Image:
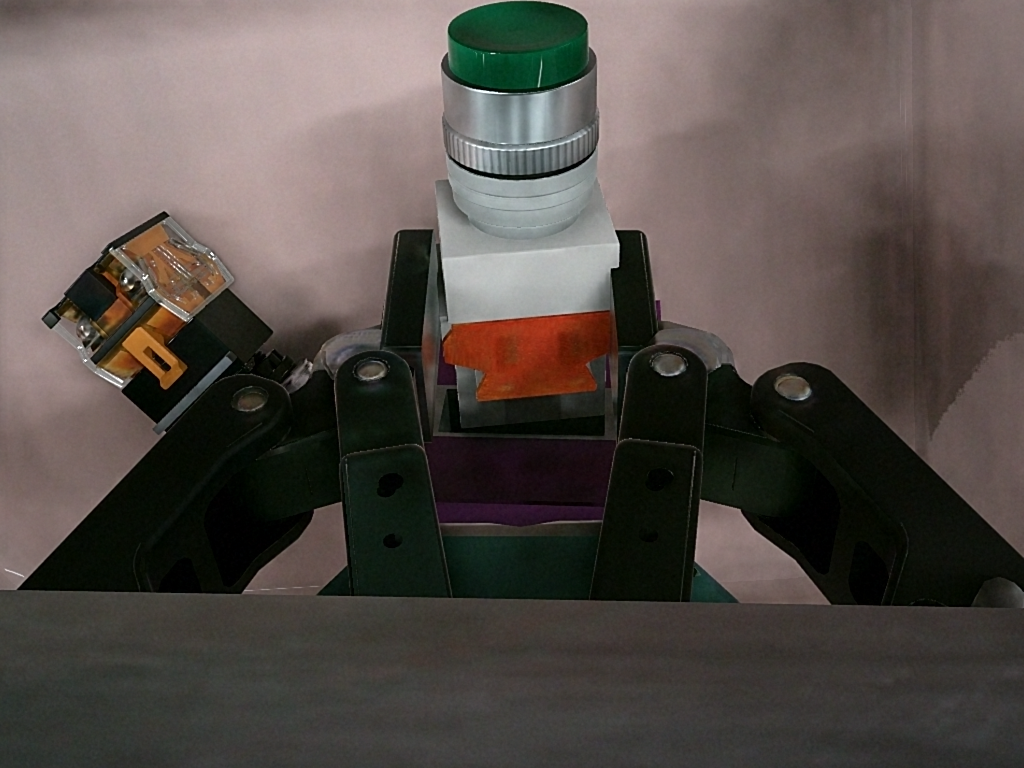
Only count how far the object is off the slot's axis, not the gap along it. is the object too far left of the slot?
no

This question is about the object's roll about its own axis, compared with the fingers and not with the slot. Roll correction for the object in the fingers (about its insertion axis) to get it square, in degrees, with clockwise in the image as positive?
6°

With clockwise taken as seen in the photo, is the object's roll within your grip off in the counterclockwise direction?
Yes

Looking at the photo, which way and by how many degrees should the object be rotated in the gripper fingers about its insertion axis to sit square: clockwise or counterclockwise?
clockwise, 6°

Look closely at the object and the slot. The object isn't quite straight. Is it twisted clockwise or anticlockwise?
anticlockwise
